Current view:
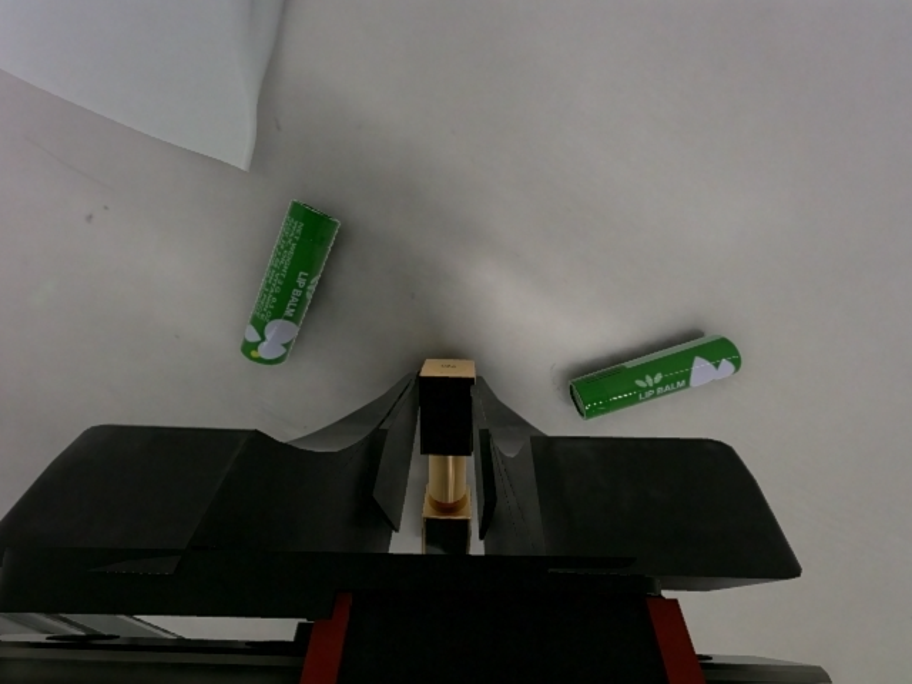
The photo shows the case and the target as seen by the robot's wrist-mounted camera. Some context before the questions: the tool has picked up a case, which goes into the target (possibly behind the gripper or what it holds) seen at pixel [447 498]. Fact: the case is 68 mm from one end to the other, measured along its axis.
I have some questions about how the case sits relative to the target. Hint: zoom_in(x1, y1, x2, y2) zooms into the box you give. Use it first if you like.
zoom_in(310, 380, 520, 590)
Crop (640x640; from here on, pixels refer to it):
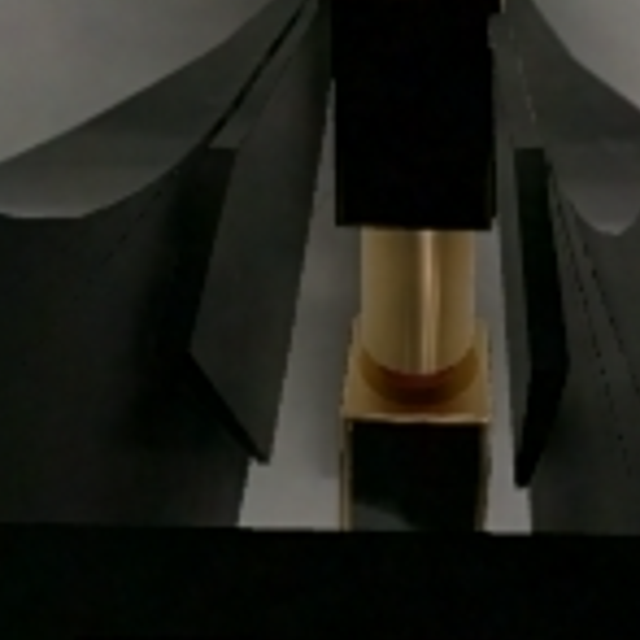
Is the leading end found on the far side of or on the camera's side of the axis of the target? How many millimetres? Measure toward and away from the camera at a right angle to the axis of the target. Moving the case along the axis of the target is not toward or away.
2 mm to the camera's side
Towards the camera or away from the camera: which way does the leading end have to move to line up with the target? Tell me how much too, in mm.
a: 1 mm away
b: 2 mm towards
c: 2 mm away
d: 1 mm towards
c
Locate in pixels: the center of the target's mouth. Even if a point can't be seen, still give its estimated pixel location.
(418, 361)
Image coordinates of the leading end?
(417, 362)
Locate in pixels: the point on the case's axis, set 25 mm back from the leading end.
(418, 224)
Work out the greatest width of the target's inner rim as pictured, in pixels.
120
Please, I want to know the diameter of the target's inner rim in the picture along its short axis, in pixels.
85
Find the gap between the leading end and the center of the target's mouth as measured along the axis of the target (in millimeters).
1
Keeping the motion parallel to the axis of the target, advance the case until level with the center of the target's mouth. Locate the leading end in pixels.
(416, 368)
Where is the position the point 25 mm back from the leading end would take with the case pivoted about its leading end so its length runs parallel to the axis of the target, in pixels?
(421, 223)
